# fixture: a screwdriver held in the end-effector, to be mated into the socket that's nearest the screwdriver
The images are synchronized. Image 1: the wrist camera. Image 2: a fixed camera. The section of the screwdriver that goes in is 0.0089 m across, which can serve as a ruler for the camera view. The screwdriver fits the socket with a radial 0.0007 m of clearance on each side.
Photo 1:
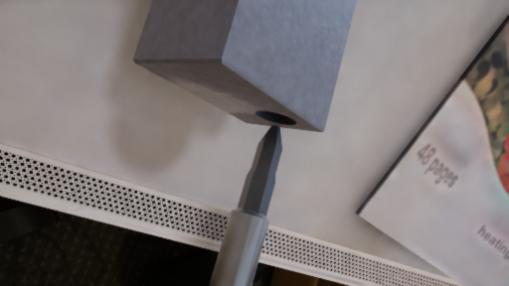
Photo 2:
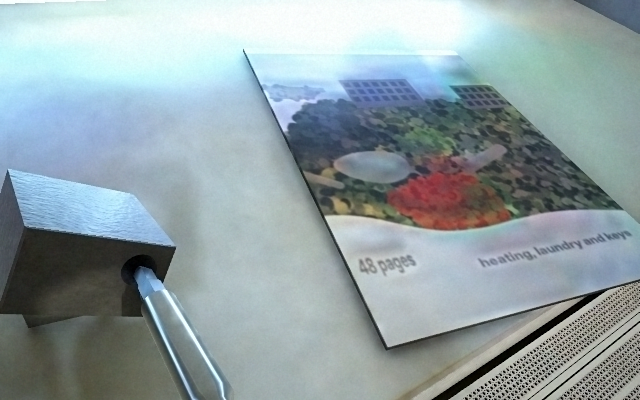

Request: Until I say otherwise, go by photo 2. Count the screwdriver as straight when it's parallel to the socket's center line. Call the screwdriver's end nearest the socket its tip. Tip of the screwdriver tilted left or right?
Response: Right
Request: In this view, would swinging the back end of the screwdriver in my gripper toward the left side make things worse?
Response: Yes
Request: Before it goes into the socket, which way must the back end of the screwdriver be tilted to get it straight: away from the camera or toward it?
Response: The back end must be tilted 5.0° away from the camera.
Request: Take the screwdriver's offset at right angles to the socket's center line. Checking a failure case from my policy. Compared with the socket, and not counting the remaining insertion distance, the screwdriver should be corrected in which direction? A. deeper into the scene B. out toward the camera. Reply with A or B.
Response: A
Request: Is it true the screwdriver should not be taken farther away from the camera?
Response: No
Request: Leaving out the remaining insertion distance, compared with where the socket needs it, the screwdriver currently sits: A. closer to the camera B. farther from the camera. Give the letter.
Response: A
